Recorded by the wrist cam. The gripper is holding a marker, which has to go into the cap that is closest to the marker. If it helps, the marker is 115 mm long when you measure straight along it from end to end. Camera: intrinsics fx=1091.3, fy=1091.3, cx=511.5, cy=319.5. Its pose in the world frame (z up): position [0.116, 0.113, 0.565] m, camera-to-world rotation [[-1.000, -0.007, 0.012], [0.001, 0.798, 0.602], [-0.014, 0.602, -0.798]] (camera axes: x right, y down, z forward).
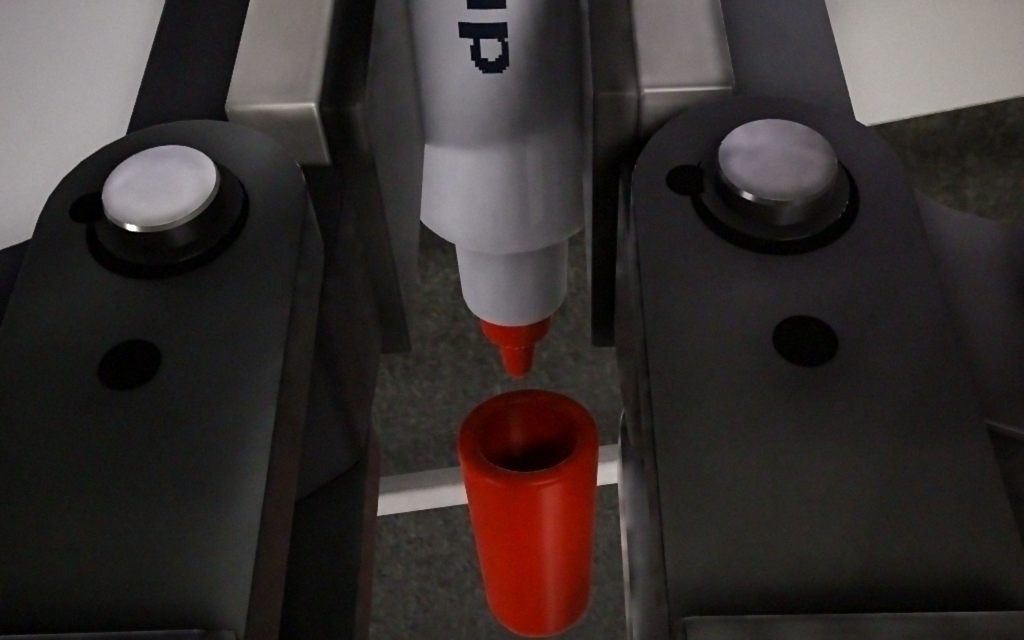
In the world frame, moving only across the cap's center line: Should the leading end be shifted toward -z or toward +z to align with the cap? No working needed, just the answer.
-z

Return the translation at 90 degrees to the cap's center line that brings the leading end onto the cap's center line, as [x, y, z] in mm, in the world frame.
[-0.3, 0.0, -2.6]

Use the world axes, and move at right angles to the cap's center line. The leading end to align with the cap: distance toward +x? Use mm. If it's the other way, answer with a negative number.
0

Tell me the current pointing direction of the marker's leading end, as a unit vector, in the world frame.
[-0.04, 0.99, -0.13]

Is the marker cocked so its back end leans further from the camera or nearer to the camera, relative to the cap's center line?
Nearer

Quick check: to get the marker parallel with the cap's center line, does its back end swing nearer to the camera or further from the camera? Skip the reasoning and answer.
Further

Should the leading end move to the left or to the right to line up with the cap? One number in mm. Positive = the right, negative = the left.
0

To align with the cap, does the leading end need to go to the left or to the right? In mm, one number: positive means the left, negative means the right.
0

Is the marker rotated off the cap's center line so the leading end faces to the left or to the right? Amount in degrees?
1 degree left

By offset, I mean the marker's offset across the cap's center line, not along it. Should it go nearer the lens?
No

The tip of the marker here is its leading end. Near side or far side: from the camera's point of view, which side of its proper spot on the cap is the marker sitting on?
Near side

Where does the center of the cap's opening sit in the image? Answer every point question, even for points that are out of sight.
(527, 432)

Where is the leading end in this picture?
(519, 378)

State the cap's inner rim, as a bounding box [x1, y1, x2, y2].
[476, 398, 578, 468]

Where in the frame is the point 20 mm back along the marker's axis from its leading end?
(511, 231)

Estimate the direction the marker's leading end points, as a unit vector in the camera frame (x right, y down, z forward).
[0.04, 0.72, 0.70]

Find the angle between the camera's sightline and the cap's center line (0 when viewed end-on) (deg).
47

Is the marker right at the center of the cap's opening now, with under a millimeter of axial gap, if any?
No

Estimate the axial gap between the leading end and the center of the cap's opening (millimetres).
10

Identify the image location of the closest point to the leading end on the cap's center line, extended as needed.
(522, 362)

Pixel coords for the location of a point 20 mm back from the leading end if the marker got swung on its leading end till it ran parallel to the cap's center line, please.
(507, 215)

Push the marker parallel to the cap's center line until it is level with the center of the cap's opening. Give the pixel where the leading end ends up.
(524, 448)
